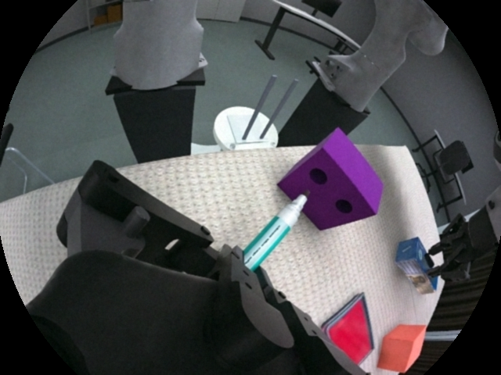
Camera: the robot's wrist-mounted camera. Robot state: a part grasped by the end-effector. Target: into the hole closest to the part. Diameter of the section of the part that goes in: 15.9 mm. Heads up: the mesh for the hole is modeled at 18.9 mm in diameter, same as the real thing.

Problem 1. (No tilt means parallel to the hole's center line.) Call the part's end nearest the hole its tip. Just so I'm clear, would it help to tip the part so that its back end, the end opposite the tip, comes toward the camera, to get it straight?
Yes
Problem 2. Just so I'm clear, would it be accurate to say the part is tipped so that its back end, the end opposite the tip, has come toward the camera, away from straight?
No
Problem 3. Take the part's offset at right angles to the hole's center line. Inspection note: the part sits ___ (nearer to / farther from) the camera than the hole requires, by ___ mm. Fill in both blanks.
Nearer to, 5.0 mm
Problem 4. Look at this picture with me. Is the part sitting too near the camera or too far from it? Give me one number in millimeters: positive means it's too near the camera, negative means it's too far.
+5.0 mm
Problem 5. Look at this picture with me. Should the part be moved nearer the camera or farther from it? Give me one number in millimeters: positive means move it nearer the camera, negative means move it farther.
-5.0 mm
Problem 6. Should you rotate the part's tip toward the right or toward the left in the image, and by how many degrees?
Toward the left, 3°
